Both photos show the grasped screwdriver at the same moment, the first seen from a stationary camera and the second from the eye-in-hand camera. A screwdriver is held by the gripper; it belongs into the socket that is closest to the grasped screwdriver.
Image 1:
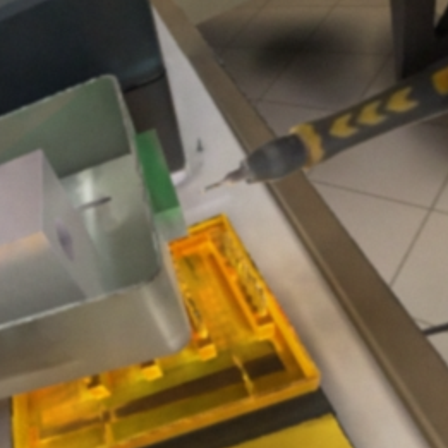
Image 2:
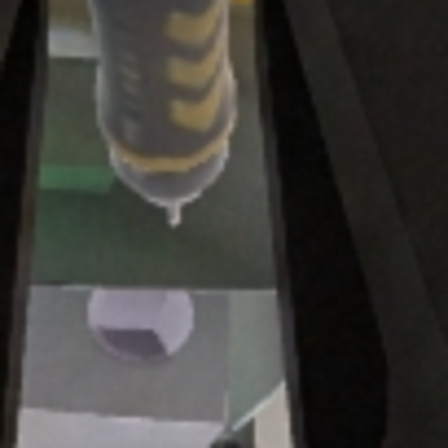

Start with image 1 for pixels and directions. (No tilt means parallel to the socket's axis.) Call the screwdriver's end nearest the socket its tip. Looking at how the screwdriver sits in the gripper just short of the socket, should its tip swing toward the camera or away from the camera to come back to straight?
Its tip should swing 7° away from the camera.

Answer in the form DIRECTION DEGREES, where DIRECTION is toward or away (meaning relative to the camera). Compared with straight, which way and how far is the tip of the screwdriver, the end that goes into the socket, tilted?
toward 7

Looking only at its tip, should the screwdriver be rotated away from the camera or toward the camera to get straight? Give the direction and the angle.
Away from the camera, 7°

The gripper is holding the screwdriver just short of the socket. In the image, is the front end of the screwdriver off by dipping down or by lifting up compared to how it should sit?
down

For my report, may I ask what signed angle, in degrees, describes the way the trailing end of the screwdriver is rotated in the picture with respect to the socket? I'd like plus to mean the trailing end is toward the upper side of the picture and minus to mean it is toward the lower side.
+3°

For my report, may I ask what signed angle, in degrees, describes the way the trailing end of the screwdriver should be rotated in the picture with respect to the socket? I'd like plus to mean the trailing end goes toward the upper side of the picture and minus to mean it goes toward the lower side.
-3°
